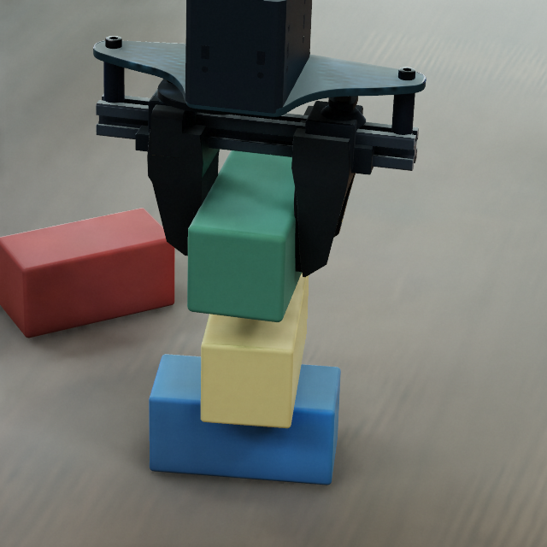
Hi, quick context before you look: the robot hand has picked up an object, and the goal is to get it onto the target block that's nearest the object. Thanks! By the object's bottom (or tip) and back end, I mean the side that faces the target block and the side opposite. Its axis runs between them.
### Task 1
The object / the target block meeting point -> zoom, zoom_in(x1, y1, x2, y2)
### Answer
zoom_in(110, 150, 380, 420)
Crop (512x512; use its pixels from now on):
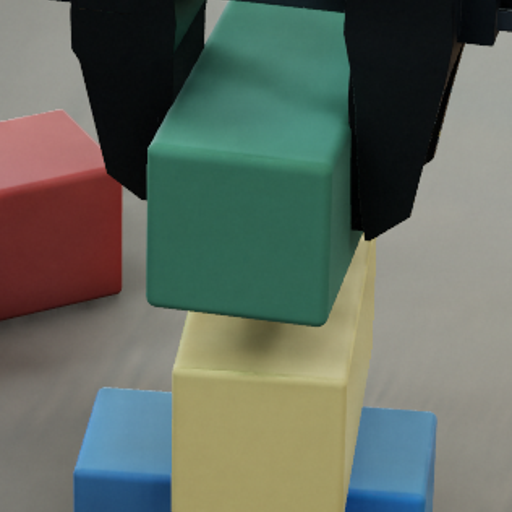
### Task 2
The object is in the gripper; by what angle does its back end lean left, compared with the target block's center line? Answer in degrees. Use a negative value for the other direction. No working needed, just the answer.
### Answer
0
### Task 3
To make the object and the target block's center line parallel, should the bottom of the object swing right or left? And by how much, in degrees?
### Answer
0 degrees
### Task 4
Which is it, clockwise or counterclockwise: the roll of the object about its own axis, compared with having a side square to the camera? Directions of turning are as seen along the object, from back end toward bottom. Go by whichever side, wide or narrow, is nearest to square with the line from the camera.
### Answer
clockwise
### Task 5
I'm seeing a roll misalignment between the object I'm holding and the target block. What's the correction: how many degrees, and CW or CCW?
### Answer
6° CCW
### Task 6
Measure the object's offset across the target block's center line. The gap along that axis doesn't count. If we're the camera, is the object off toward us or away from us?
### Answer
toward us
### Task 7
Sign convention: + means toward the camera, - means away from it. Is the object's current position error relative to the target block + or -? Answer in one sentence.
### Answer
The error is +.
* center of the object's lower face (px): (273, 234)
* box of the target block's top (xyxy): [169, 194, 379, 382]
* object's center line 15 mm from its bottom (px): (275, 155)
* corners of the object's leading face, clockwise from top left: (226, 145), (393, 165), (325, 332), (143, 309)
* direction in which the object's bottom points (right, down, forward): [-0.03, 0.88, 0.47]
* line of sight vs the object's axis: 62 degrees
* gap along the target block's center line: 12.7 mm
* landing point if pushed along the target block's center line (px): (271, 300)
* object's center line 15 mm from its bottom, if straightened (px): (275, 155)
